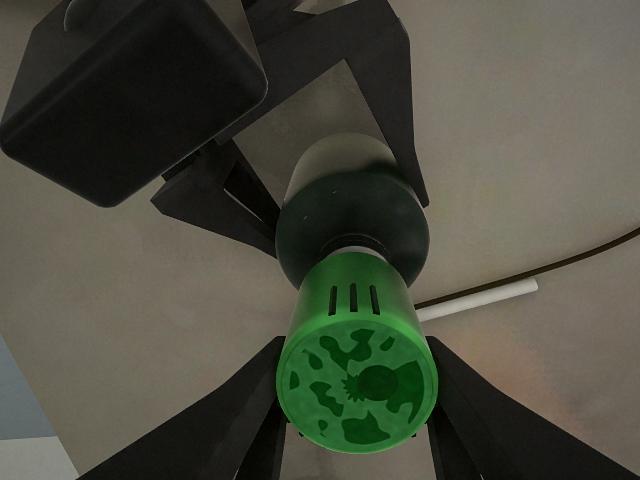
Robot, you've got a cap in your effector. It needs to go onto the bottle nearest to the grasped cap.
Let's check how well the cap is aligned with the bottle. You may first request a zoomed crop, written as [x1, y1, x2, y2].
[120, 150, 450, 480]
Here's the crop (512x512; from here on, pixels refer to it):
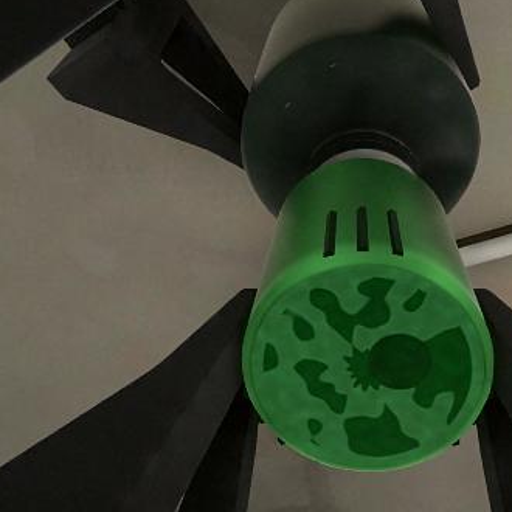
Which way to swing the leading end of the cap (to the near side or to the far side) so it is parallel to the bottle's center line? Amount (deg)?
9.7° to the near side
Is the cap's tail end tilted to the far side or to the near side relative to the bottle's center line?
near side
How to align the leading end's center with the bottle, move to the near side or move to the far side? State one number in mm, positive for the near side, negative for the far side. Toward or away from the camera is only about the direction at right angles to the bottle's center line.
5.5
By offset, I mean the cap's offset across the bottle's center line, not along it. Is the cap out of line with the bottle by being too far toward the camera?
No
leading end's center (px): [361, 239]
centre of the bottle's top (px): [363, 203]
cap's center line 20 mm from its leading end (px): [363, 286]
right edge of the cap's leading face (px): [449, 235]
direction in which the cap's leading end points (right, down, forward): [0.06, -0.27, 0.96]
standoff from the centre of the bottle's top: 5.4 mm
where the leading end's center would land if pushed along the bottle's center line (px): [360, 225]
